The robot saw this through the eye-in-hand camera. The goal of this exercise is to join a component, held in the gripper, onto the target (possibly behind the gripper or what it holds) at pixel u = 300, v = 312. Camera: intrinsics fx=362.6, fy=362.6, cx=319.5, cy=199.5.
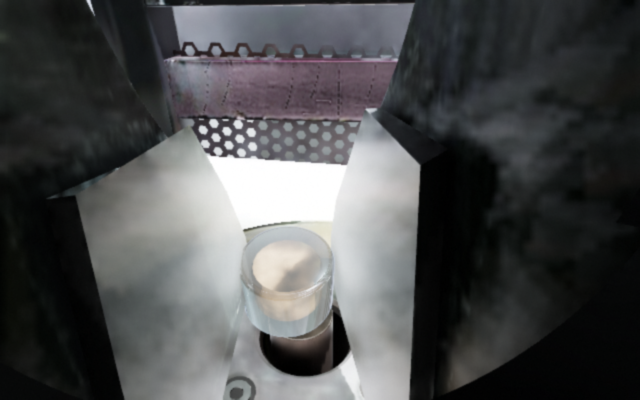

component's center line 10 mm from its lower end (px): [287, 275]
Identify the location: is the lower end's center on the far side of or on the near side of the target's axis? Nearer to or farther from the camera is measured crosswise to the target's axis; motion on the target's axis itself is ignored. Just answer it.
far side
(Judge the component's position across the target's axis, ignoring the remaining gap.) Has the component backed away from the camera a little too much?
Yes
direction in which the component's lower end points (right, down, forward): [-0.02, 0.77, 0.63]
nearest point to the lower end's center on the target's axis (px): [299, 301]
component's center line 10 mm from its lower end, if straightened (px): [286, 270]
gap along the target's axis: 4.3 mm
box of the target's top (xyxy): [267, 289, 333, 339]
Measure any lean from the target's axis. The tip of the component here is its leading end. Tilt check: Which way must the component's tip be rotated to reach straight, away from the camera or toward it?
The tip must be rotated 10° toward the camera.
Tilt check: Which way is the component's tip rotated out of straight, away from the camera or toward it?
The tip is rotated 10° away from the camera.
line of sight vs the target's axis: 43°
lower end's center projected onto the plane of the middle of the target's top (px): [289, 308]
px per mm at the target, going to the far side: 2.7
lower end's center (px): [288, 298]
